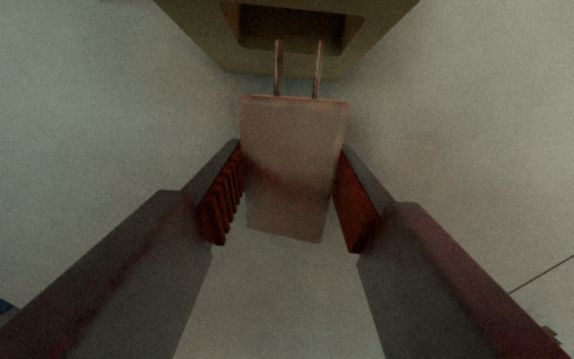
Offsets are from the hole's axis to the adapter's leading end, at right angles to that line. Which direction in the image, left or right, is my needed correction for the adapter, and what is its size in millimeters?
Left, 2.7 mm
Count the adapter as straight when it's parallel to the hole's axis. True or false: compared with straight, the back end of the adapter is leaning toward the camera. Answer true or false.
false
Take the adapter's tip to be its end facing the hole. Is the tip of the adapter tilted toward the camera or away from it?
toward
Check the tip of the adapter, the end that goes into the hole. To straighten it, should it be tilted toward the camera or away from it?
Away from it
